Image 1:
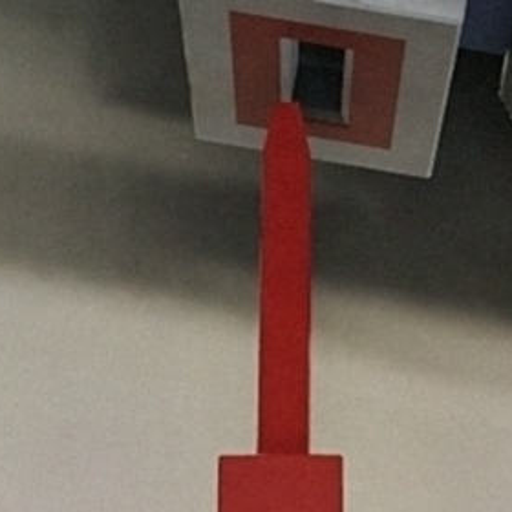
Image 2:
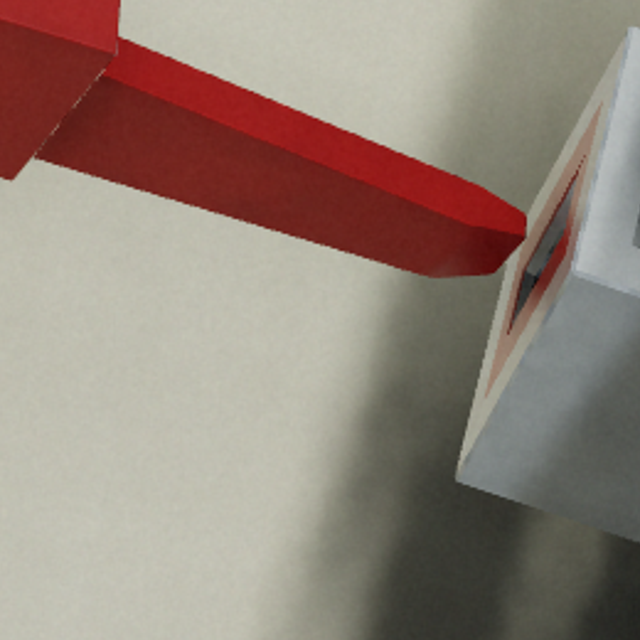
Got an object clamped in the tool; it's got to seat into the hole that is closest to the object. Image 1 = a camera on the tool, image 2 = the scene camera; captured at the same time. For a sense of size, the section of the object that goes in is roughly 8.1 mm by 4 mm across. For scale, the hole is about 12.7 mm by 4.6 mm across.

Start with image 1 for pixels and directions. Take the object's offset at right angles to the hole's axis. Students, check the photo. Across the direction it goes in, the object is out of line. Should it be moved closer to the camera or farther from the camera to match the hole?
Closer

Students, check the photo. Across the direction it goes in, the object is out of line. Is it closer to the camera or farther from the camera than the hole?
Farther

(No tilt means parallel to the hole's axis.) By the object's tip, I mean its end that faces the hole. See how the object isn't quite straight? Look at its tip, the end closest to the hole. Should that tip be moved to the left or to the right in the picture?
Right

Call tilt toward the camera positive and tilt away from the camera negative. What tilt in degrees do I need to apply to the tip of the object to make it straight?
+12°

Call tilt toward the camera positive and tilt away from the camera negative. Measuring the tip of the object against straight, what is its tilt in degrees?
-12°

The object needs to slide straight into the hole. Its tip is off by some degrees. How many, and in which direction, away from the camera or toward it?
12 degrees, away from the camera.

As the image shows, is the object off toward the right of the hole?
No

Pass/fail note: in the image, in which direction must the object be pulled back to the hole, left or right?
Right
